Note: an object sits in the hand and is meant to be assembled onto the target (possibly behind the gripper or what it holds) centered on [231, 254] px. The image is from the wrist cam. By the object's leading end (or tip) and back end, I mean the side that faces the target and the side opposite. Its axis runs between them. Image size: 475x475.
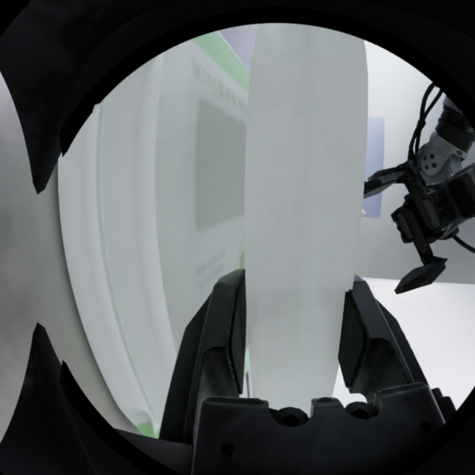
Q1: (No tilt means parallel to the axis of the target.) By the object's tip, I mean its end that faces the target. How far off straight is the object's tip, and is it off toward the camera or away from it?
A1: 13°, toward the camera

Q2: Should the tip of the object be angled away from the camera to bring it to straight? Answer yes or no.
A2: yes

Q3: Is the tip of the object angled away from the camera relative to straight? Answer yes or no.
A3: no

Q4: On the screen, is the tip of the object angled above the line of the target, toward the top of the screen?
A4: No

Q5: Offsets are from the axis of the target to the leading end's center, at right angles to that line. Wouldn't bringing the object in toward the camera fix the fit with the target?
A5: No

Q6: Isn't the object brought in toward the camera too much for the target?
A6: Yes
